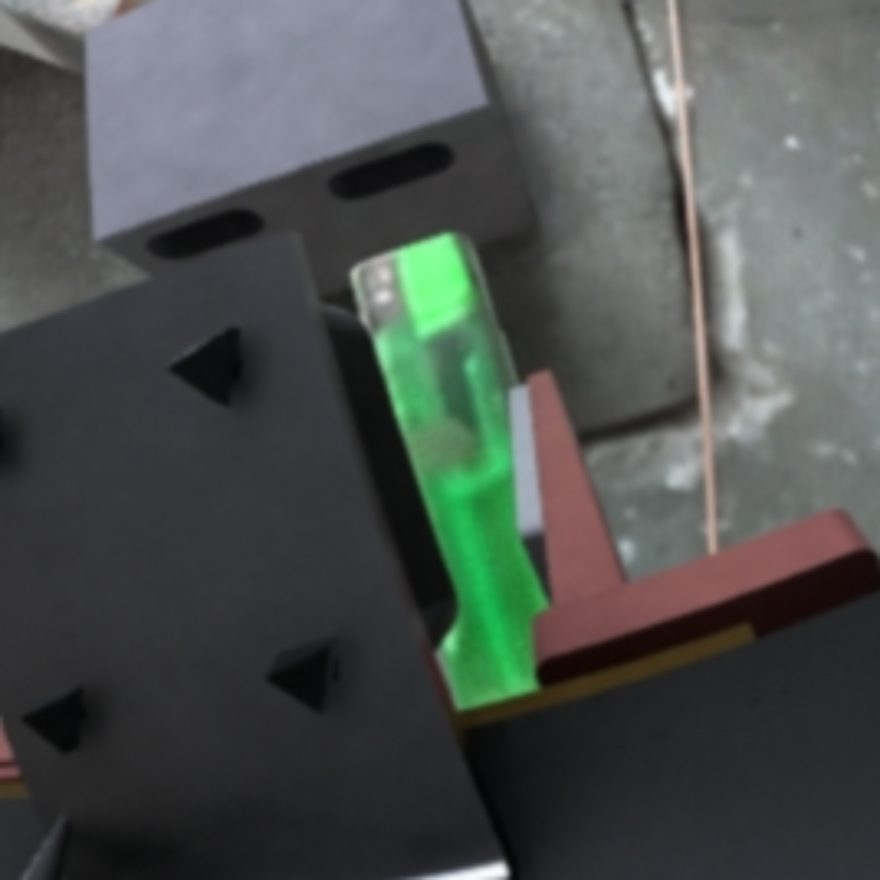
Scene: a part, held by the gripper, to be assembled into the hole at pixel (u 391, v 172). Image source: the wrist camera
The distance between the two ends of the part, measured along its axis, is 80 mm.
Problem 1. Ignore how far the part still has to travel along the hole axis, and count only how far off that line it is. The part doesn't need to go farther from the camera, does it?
Yes, it does.
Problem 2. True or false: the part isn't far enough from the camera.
True
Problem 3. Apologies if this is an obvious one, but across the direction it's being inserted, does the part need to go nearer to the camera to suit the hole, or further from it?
further
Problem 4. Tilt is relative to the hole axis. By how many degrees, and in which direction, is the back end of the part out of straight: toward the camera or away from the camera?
5°, toward the camera
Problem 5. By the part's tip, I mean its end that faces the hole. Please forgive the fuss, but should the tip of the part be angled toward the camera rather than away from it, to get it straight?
Yes
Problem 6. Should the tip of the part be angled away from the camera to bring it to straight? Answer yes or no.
no
